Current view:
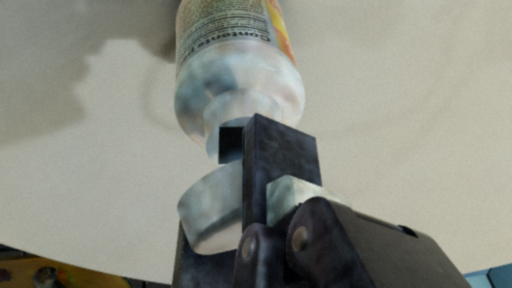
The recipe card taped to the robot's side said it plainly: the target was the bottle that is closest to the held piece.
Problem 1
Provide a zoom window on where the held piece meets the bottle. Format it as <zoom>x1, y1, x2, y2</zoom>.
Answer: <zoom>70, 0, 350, 280</zoom>
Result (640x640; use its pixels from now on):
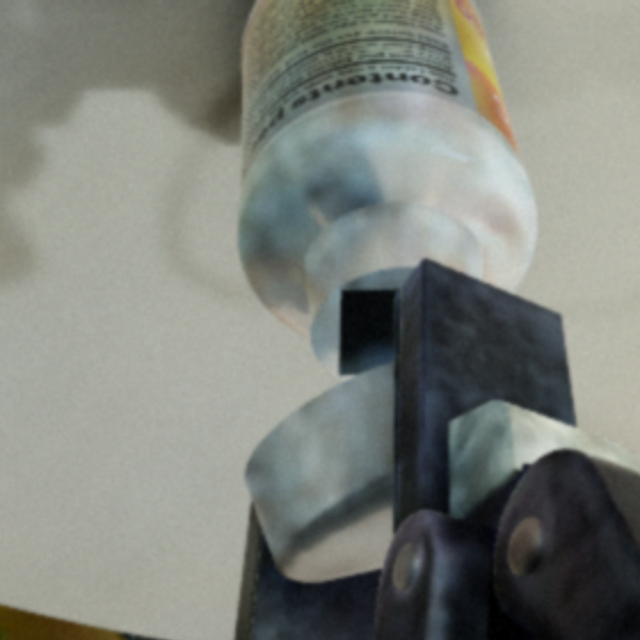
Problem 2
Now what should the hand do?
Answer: Tilt the held piece's back end 16° to the left and 16° toward the viewer, pivoting on its leading end. Move the held piece 5 mm to the right and 16 mm away from the viewer. Then guide it straight on.
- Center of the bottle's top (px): (401, 333)
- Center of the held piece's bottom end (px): (382, 430)
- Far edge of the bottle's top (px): (407, 392)
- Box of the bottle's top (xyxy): [311, 267, 490, 391]
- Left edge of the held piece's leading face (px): (247, 486)
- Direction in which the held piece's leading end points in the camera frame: [-0.40, -0.81, 0.44]
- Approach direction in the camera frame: [-0.11, -0.72, 0.69]
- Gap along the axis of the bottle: 33 mm
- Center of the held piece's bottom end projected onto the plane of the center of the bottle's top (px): (365, 268)
